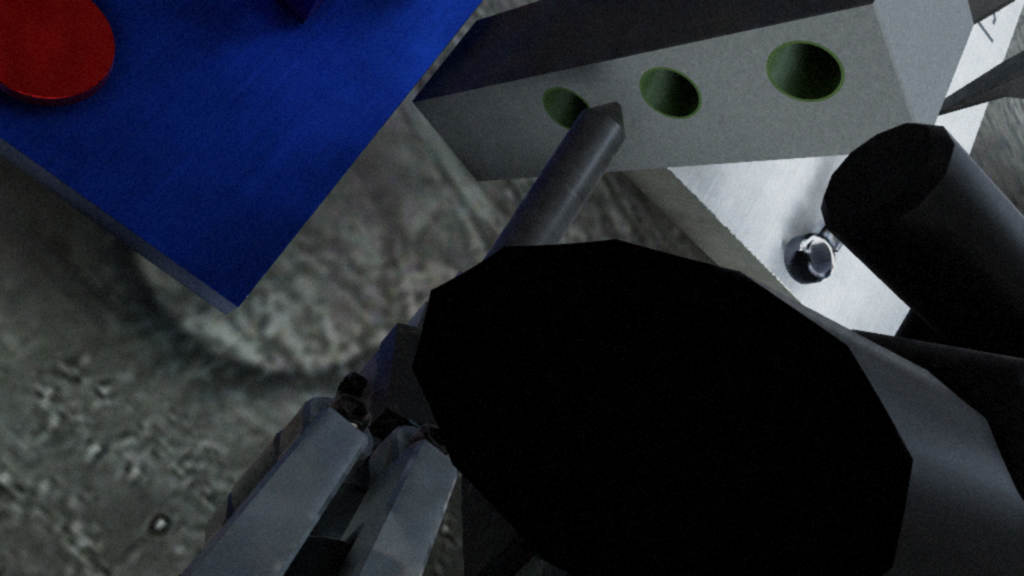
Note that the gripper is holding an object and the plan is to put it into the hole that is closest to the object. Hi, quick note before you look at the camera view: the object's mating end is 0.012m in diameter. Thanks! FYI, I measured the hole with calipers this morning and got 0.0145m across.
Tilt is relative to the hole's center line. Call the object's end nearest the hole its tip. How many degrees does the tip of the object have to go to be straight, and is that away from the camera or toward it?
13°, away from the camera
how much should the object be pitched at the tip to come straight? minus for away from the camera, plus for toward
-13°
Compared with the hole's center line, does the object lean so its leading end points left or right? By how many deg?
Right, 1°
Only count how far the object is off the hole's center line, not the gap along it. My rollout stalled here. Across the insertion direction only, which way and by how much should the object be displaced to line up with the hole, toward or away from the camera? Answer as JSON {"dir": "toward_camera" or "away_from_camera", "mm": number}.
{"dir": "away_from_camera", "mm": 3}
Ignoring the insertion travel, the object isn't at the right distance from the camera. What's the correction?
Move it farther from the camera.
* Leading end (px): (617, 104)
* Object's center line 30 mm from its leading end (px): (548, 209)
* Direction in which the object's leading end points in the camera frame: [0.54, -0.83, 0.17]
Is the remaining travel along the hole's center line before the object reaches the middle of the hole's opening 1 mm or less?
No
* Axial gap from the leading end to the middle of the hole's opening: 13 mm
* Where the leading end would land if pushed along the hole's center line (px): (641, 66)
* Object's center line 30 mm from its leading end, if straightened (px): (556, 199)
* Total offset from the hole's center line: 10 mm
